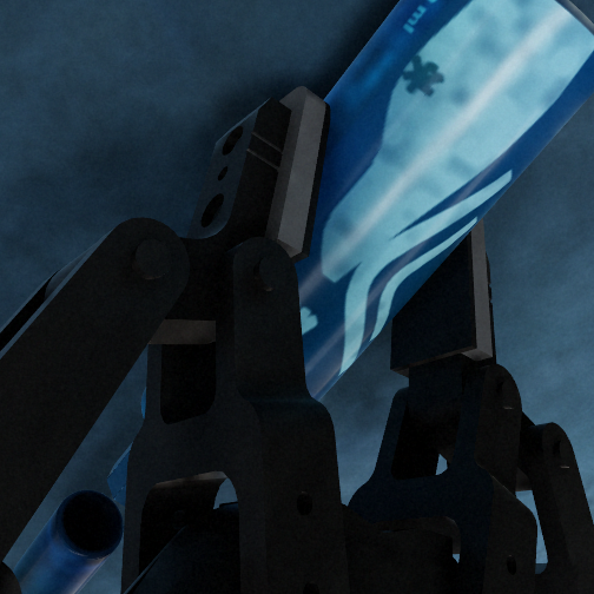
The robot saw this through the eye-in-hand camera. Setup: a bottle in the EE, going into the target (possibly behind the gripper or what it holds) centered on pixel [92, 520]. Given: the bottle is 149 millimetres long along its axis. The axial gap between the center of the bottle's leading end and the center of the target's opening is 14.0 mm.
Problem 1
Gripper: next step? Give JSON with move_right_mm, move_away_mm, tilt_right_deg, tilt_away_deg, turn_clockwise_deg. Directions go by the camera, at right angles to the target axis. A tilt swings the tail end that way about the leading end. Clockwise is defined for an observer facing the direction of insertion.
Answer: {"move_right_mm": -2.2, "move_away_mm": -1.8, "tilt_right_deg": -1, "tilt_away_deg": 0, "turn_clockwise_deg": 0}

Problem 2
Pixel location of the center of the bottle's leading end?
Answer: [132, 485]

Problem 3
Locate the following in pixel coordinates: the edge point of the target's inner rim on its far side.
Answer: [108, 500]

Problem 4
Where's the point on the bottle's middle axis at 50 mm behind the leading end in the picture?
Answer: [248, 343]

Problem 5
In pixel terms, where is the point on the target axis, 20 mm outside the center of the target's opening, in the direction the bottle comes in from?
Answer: [134, 467]

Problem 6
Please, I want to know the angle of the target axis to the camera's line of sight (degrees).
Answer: 43°

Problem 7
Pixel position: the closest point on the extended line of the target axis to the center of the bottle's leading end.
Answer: [121, 483]

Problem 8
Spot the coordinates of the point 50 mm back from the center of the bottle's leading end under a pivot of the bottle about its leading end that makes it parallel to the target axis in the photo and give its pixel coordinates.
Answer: [245, 341]

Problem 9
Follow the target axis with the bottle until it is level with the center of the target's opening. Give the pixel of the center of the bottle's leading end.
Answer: [103, 521]

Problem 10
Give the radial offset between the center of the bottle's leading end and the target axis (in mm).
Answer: 3 mm
